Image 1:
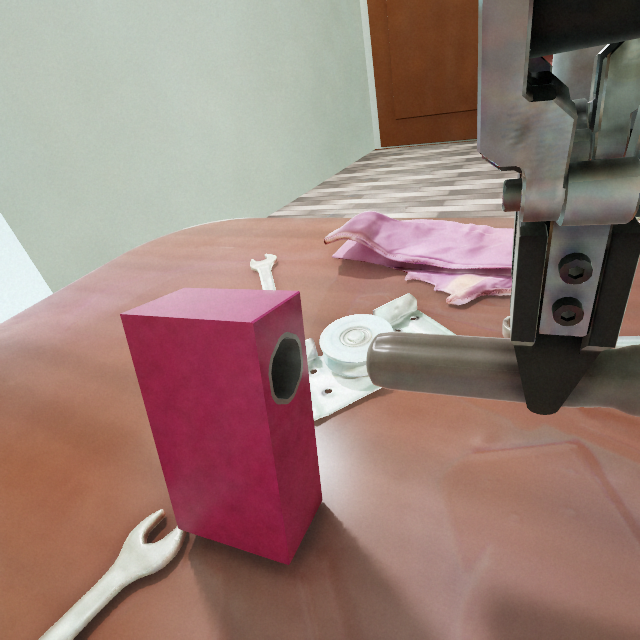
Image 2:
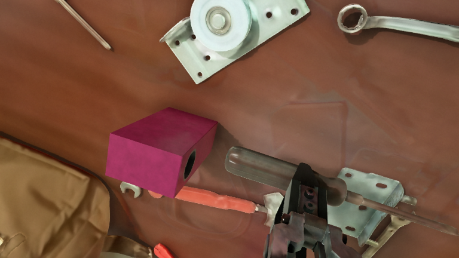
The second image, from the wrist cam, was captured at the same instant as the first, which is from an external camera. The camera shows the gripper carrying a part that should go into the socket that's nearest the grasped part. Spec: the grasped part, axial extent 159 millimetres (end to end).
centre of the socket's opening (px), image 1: [287, 368]
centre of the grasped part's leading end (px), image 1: [370, 359]
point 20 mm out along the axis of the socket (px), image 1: [341, 374]
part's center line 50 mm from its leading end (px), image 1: [529, 372]
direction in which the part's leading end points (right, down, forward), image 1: [-0.92, -0.04, 0.40]
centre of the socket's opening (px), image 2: [190, 164]
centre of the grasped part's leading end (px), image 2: [226, 156]
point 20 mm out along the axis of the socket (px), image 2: [215, 172]
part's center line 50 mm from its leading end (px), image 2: [294, 178]
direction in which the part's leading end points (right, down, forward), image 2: [-0.95, -0.29, 0.14]
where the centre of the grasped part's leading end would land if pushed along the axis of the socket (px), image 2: [194, 146]
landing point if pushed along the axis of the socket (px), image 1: [305, 353]
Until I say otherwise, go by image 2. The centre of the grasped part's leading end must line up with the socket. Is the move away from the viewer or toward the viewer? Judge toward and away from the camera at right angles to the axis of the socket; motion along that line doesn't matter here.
away
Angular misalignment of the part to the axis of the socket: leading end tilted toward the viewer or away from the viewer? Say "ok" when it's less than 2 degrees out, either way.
ok
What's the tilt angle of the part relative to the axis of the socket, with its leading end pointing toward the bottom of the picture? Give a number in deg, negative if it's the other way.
-1
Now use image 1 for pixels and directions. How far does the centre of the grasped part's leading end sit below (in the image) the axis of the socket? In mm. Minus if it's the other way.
-6
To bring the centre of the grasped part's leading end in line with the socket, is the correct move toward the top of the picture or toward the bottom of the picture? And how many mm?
down, 6 mm
